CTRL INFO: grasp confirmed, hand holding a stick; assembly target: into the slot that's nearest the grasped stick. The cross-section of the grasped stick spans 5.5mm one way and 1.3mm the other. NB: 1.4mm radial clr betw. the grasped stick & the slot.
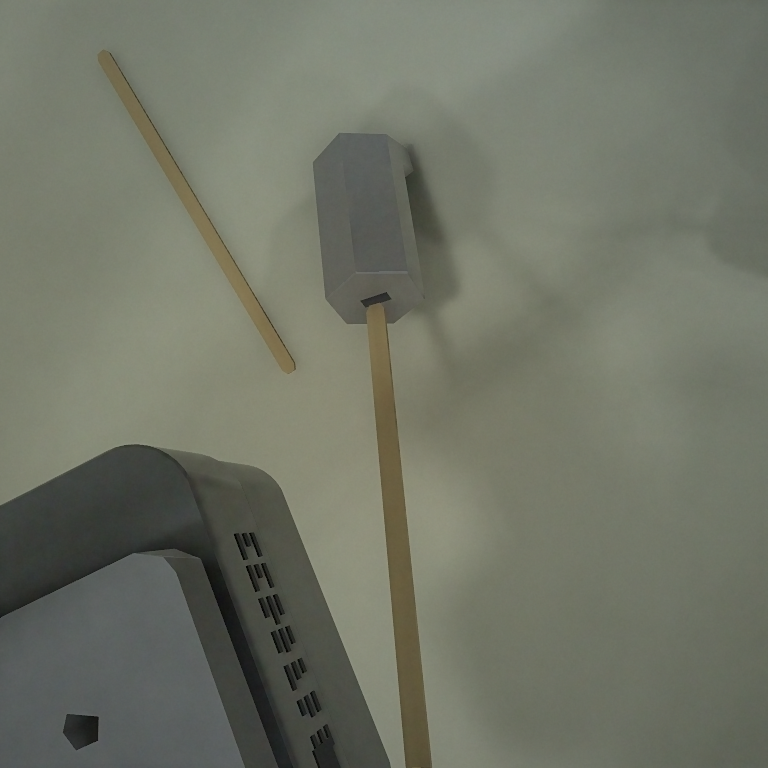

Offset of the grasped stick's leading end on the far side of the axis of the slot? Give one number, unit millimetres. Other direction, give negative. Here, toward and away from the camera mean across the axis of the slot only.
0
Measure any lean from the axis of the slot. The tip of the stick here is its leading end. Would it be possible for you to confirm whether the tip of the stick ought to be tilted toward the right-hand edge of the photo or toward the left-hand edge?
It ought to be tilted toward the left-hand edge.
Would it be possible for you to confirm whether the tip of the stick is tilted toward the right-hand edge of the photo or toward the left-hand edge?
It is tilted toward the right-hand edge.
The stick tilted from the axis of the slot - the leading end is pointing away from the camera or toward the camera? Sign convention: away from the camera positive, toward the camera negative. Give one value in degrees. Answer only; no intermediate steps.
+2.5
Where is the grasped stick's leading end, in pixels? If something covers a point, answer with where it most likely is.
[375, 305]
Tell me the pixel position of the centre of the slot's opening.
[375, 299]
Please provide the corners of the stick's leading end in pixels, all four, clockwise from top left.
[366, 306], [381, 301], [383, 304], [368, 308]
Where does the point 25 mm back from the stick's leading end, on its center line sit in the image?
[382, 378]
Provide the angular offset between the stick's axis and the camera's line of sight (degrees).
53.3
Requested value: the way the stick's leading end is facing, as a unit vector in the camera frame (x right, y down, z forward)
[-0.08, -0.85, 0.52]
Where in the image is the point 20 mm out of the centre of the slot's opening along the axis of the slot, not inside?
[383, 358]
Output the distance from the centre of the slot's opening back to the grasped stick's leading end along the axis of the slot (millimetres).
2
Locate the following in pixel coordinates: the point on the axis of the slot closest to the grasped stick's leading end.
[376, 304]
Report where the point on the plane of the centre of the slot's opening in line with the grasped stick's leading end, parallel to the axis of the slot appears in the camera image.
[374, 300]
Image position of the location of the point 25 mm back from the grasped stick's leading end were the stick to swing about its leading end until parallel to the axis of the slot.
[384, 380]
